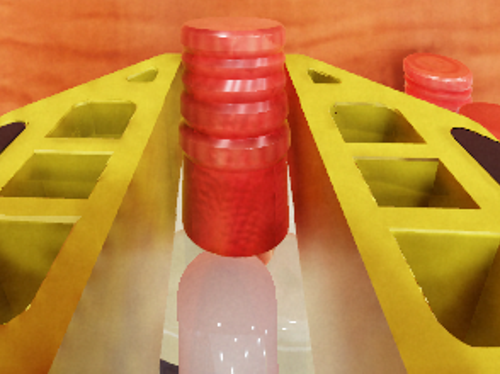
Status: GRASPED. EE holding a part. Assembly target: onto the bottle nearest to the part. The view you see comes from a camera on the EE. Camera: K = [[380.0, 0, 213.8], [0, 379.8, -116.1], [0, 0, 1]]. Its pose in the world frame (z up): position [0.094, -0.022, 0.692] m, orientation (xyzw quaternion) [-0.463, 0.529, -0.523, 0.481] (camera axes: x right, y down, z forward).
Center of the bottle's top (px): x=226, y=291
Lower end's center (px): x=235, y=220
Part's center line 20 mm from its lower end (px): x=233, y=107
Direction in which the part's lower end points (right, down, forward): [0.01, 0.98, -0.21]
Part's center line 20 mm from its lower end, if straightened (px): x=232, y=117
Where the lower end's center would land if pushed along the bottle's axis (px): x=236, y=277
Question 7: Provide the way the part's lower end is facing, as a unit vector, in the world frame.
[-0.20, 0.04, -0.98]
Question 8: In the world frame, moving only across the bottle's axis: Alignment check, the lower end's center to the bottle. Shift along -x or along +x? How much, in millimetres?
2.3 mm -x
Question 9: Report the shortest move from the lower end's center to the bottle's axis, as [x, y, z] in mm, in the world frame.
[-2.3, 2.3, 0.0]
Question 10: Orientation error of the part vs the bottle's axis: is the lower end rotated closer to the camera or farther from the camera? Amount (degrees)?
11.6 degrees closer
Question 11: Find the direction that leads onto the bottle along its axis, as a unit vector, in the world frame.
[0.00, 0.00, -1.00]
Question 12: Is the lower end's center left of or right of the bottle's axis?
Right
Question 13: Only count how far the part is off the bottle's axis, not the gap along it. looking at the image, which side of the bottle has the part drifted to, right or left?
right
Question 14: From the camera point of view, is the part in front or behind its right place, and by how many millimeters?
Behind, 2.6 mm
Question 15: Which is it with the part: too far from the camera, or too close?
Too far from the camera, 2.6 mm.
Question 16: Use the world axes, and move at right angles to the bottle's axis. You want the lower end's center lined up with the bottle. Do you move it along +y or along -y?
+y
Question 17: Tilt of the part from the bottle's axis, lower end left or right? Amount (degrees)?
0.9 degrees left
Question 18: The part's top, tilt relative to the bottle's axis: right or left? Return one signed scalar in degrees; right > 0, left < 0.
0.9
